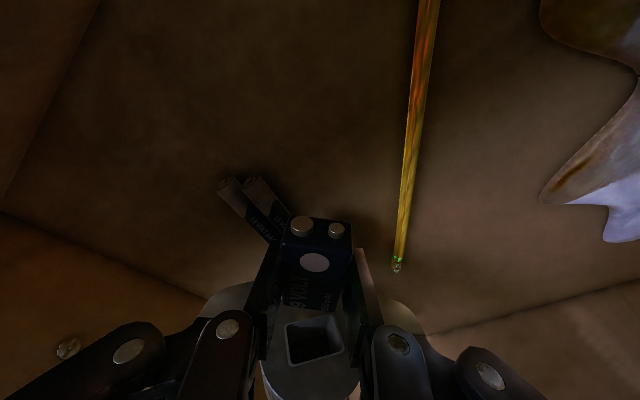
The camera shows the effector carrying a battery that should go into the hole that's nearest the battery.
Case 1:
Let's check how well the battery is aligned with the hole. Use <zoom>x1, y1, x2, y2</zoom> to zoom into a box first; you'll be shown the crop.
<zoom>210, 150, 450, 390</zoom>
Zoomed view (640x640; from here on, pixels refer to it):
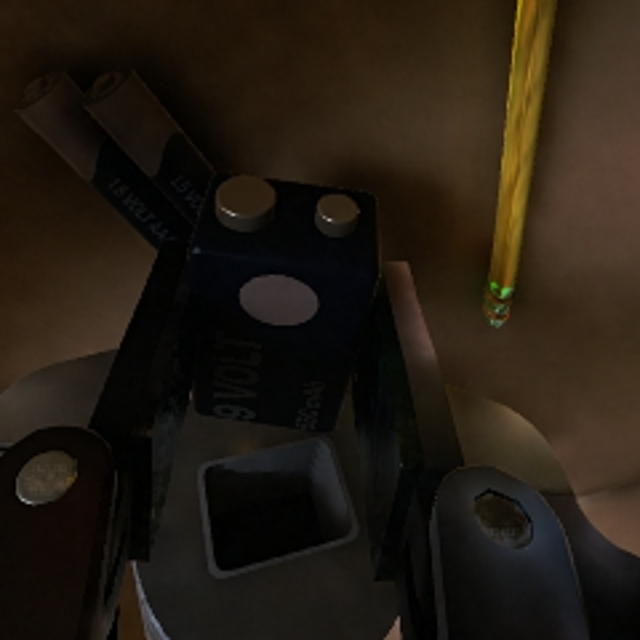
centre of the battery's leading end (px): (269, 383)
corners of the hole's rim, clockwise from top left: (202, 467), (326, 438), (355, 535), (216, 574)
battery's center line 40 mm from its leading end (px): (287, 239)
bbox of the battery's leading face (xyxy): [190, 334, 338, 439]
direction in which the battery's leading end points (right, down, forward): [-0.09, 0.79, 0.60]
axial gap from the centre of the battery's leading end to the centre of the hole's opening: 30 mm
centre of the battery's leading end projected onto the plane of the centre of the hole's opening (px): (257, 454)
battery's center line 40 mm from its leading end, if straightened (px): (291, 240)
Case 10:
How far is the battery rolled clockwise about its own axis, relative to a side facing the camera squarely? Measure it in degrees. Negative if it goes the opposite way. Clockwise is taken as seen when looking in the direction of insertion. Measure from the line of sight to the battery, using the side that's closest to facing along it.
1
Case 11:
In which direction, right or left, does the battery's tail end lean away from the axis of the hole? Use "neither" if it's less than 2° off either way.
neither
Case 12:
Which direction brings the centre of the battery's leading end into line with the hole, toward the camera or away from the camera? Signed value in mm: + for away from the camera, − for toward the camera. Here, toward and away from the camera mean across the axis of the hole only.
-8
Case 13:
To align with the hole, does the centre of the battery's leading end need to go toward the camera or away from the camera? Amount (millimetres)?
toward, 8 mm
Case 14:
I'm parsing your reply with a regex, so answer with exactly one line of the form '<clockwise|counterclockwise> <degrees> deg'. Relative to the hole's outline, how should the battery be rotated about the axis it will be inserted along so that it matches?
counterclockwise 21 deg
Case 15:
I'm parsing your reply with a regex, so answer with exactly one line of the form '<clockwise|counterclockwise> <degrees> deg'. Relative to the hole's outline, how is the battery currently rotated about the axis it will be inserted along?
clockwise 21 deg
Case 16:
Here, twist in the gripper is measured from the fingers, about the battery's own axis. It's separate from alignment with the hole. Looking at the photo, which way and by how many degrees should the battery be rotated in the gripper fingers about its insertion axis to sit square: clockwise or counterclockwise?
counterclockwise, 4°
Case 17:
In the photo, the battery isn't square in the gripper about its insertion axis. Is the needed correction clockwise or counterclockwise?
Counterclockwise
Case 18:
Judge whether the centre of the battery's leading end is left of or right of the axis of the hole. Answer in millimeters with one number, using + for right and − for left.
-6
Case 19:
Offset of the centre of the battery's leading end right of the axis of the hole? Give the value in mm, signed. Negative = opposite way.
-6
